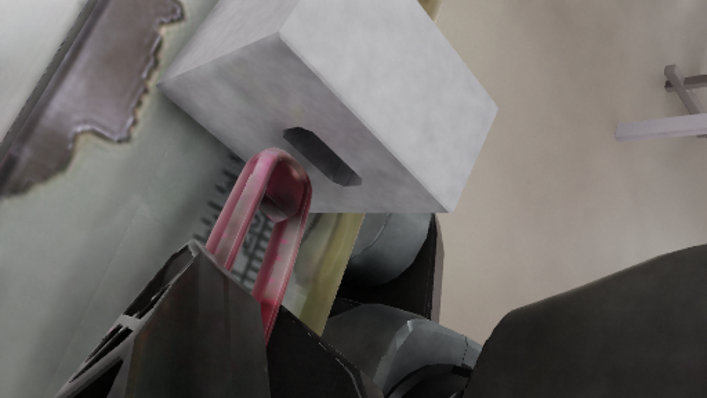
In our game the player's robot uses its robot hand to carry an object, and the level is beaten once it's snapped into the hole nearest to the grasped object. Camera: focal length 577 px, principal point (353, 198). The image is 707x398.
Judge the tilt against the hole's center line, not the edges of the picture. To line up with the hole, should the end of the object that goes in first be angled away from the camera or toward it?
toward
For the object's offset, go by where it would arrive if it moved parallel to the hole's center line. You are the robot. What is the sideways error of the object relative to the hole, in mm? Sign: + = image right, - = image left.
-6.9 mm
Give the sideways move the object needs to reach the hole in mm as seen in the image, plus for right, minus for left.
+6.9 mm
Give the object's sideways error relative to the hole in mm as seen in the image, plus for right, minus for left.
-6.9 mm
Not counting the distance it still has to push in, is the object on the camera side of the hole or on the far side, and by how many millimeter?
On the far side, 4.3 mm.
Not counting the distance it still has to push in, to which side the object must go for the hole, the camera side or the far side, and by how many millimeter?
To the camera side, 4.3 mm.
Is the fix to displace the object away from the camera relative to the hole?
No
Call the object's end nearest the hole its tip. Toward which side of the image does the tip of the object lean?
Left
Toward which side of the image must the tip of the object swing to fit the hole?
Right
